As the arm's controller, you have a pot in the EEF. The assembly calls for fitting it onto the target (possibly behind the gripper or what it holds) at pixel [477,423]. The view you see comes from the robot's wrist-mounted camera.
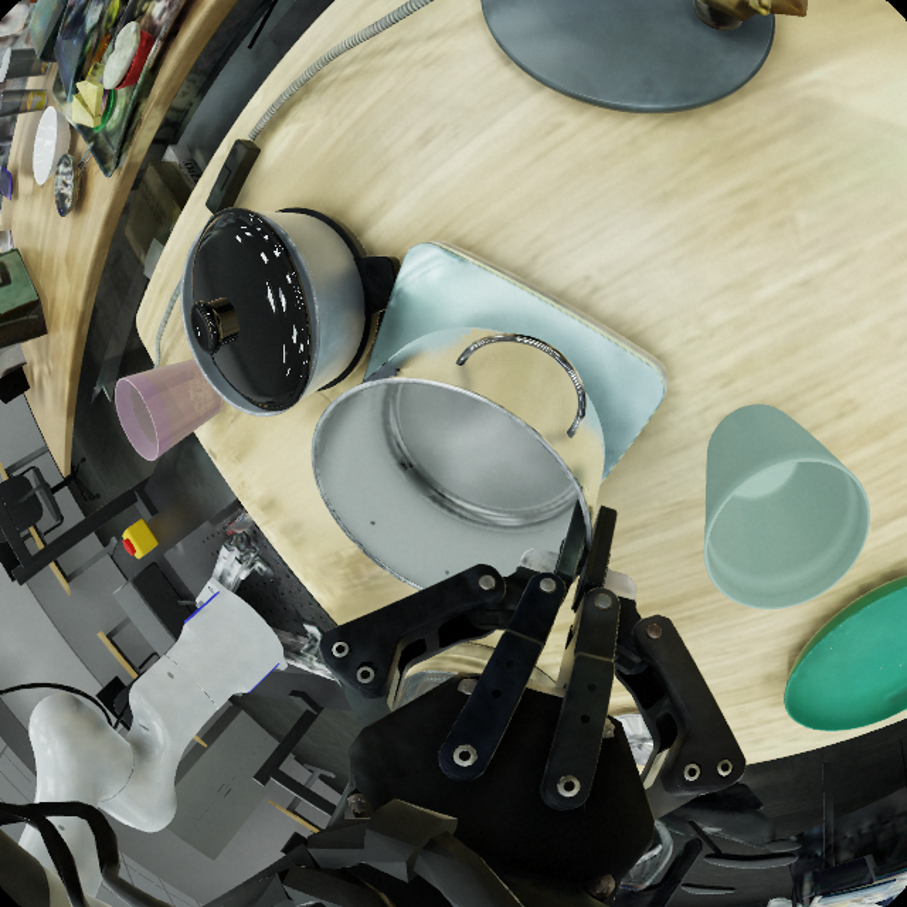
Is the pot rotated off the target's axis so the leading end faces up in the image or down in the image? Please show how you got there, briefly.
Leading end at (487, 434)
50 mm back along its center line: (445, 504)
If it were straight, that would be at (444, 487)
The difference has a component of 18.4 px down in the image
At about 2.11 px/mm, that's 18.4 / 2.11 = 8.7 mm
Its back end leans asin(8.7 / 50) = 10° that way, so its leading end points up in the image
Answer: Up
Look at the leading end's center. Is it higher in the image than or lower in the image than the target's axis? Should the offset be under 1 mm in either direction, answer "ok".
Higher
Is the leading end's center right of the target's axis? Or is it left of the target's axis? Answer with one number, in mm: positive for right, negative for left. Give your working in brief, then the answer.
Leading end at (487, 434), target at (477, 423)
Gap along the axis ≈ 21.1 mm
Pushed straight on, it lands at (500, 418)
Its miss has a component of 22.9 px right
Scale that way ≈ 1.82 px/mm
Offset = 22.9 / 1.82 = 12.6 mm
Answer: 12.6
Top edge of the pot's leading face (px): (483, 332)
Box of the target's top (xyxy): [339, 234, 677, 575]
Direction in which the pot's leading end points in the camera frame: [0.39, -0.59, 0.71]
